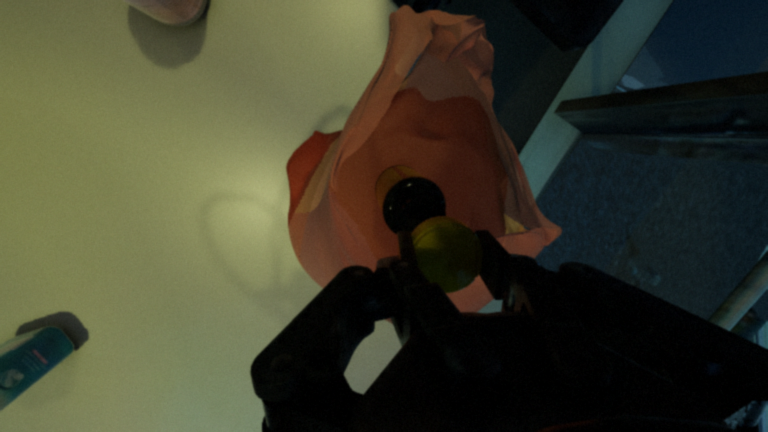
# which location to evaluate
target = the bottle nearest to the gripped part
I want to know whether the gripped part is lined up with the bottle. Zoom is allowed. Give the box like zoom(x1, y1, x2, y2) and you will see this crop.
zoom(360, 150, 500, 290)
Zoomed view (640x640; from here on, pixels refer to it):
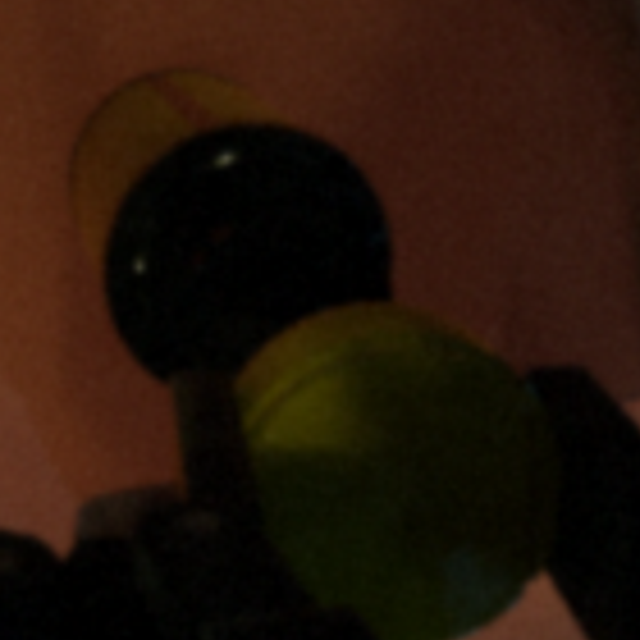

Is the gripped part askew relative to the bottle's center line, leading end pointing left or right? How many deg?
right, 5°

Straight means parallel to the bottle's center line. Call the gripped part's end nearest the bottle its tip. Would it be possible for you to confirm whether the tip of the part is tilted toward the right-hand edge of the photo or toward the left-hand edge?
It is tilted toward the right-hand edge.

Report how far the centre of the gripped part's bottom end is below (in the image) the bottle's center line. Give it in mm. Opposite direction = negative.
7

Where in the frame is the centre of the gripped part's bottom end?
[370, 450]

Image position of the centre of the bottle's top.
[288, 318]

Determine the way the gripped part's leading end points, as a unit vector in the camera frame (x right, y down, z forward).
[-0.02, -0.33, 0.95]

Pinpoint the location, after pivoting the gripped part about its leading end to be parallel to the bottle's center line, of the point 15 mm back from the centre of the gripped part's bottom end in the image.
[408, 500]
